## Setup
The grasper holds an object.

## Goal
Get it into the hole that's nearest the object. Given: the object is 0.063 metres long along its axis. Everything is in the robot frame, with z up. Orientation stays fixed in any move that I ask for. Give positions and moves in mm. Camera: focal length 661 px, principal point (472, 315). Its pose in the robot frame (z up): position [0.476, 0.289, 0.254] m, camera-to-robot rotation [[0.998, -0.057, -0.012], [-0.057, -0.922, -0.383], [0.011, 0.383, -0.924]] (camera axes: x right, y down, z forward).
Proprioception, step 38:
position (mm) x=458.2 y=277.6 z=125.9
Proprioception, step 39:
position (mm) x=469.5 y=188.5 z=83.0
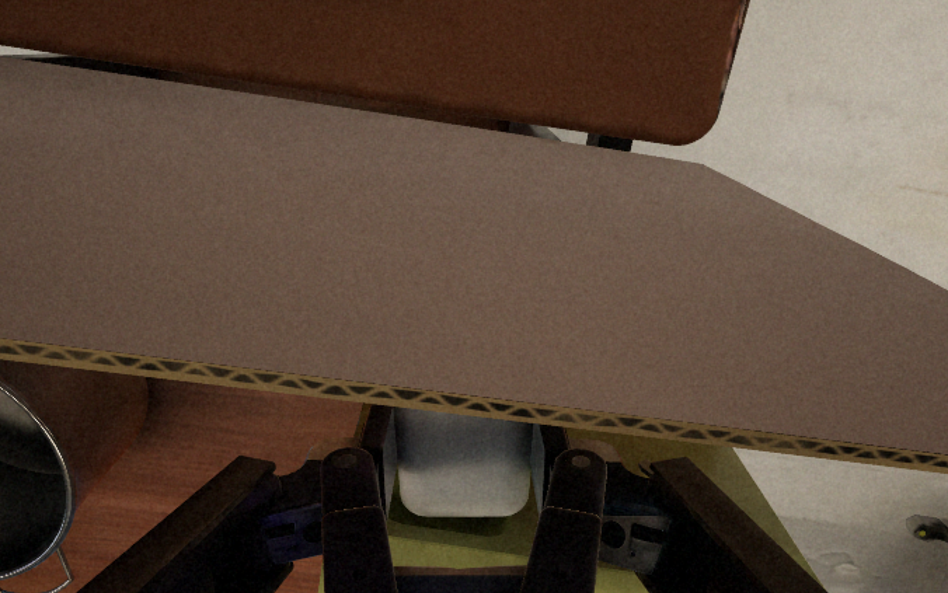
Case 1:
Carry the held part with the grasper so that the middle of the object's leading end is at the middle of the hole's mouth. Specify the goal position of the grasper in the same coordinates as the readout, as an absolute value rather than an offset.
x=463.1 y=182.1 z=81.2
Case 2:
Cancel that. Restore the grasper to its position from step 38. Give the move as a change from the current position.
x=-11.3 y=89.1 z=42.9
